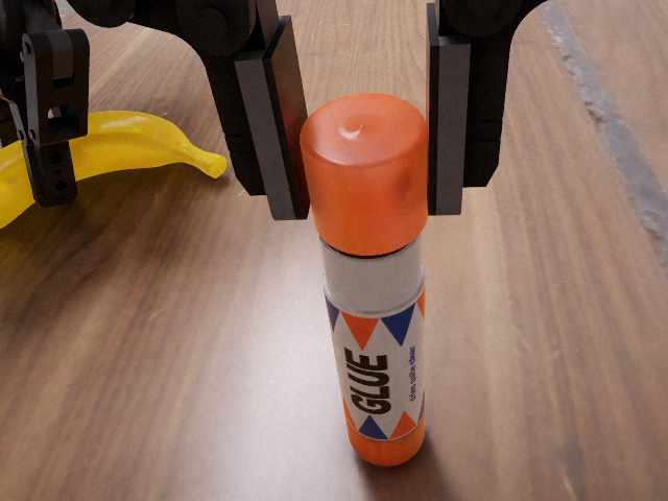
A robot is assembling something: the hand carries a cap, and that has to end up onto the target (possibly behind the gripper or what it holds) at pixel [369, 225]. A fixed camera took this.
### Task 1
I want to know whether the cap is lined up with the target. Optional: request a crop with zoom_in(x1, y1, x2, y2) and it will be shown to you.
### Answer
zoom_in(240, 50, 490, 300)
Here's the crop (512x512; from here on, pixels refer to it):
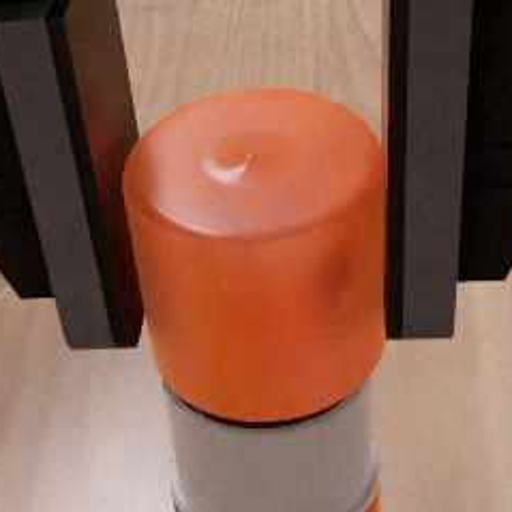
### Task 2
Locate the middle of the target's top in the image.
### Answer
(265, 360)
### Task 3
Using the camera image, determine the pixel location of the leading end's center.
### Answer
(267, 333)
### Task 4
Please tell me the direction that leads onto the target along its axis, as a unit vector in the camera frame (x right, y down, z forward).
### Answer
[0.10, 0.73, 0.67]
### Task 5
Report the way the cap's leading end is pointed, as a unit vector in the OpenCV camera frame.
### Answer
[0.12, 0.66, 0.75]
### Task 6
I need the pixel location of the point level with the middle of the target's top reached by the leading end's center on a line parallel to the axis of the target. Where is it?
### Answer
(269, 358)
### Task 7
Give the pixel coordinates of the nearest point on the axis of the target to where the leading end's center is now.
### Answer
(263, 335)
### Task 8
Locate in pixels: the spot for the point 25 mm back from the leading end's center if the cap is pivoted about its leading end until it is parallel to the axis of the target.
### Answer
(253, 140)
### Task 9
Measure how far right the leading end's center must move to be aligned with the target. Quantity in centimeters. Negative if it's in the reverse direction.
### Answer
-0.1
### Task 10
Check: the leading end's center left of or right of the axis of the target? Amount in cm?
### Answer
Right, 0.1 cm
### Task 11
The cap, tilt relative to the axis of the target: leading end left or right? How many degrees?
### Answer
Right, 1°
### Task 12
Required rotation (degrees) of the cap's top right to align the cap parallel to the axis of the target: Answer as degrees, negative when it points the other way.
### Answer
+1
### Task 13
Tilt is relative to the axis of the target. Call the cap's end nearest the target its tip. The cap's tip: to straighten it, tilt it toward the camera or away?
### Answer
Toward, by 6°.
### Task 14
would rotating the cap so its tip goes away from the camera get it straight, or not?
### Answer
no
